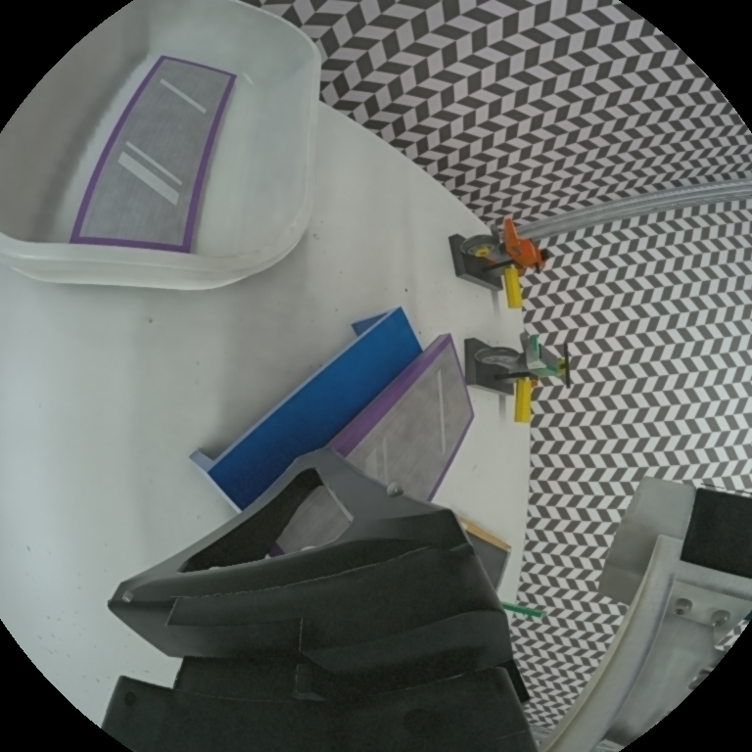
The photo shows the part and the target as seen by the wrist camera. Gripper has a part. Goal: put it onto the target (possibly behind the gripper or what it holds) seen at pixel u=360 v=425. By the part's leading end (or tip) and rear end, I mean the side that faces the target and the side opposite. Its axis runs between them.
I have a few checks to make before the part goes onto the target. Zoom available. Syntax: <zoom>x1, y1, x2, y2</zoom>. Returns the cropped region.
<zoom>130, 230, 570, 670</zoom>
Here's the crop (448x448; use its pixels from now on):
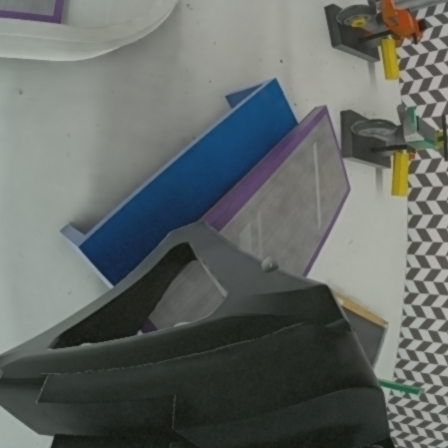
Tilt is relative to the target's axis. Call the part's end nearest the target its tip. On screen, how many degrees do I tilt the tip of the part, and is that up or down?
3.4°, up
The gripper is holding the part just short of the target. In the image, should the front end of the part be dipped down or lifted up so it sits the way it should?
up
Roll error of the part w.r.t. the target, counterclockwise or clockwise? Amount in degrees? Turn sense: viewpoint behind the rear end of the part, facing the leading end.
7.3° clockwise
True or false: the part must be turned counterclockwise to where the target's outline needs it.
True
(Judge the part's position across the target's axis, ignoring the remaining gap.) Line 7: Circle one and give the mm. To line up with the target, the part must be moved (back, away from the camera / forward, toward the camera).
Forward, toward the camera, 16.6 mm
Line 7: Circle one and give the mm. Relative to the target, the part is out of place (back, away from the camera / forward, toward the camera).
Back, away from the camera, 16.6 mm
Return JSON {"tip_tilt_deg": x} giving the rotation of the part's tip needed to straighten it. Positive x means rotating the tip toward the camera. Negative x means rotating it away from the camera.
{"tip_tilt_deg": -7.8}
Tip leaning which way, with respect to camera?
Toward the camera.
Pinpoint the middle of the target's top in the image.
(234, 199)
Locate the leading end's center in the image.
(275, 226)
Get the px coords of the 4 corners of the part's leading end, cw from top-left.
(110, 303), (315, 106), (340, 190), (205, 404)
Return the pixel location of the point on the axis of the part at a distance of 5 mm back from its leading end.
(283, 226)
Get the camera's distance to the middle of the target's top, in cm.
16.6 cm
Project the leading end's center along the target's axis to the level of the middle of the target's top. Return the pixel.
(254, 224)
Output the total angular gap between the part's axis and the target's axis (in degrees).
8.5
